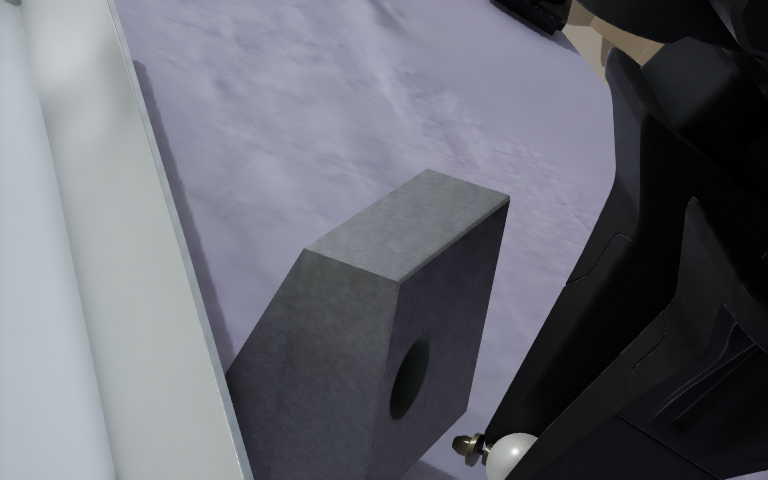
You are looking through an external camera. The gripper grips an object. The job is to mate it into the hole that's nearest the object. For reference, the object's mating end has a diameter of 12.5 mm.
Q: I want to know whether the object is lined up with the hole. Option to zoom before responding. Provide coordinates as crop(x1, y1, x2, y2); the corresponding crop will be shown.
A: crop(300, 220, 560, 480)
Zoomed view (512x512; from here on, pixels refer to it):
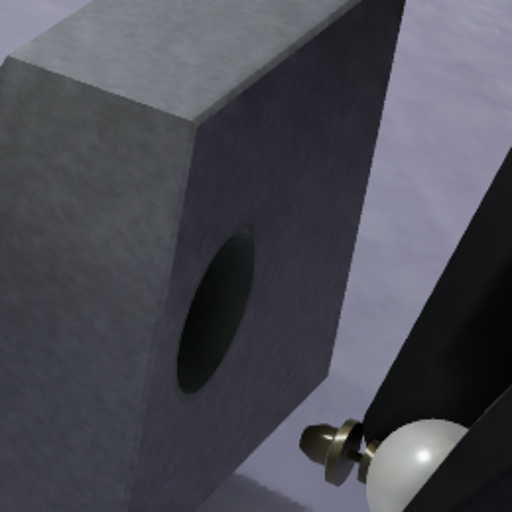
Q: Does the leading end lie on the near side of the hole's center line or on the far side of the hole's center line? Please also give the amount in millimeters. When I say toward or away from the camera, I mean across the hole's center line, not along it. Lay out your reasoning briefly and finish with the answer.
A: Leading end at (302, 436), hole at (216, 312)
Gap along the axis ≈ 11.2 mm
Pushed straight in, it lands at (200, 396)
Its miss has a component of 15.3 px to the far side
Scale that way ≈ 3.04 px/mm
Offset = 15.3 / 3.04 = 5.0 mm
=> Far side, 5.0 mm
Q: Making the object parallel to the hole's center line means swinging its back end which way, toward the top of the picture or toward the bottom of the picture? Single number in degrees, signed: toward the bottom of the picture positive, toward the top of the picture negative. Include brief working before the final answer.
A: Leading end at (302, 436)
10 mm back along its center line: (395, 472)
If it were straight, that would be at (395, 472)
The difference has a component of 0.4 px toward the top of the picture
At about 10.4 px/mm, that's 0.4 / 10.4 = 0.0 mm
Its back end leans asin(0.0 / 10) = 0° that way
=> 0
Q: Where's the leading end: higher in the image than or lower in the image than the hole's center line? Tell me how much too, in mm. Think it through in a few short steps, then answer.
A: Leading end at (302, 436), hole at (216, 312)
Gap along the axis ≈ 11.2 mm
Pushed straight in, it lands at (200, 396)
Its miss has a component of 84.3 px toward the bottom of the picture
Scale that way ≈ 10.2 px/mm
Offset = 84.3 / 10.2 = 8.3 mm
=> Lower, 8.3 mm
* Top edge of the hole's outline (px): (247, 231)
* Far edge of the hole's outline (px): (240, 322)
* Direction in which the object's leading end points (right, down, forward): [-0.89, -0.30, 0.35]
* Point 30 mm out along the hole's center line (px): (500, 419)
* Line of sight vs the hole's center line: 73 degrees
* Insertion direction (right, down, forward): [-0.89, -0.31, 0.34]
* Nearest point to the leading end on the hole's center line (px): (319, 351)
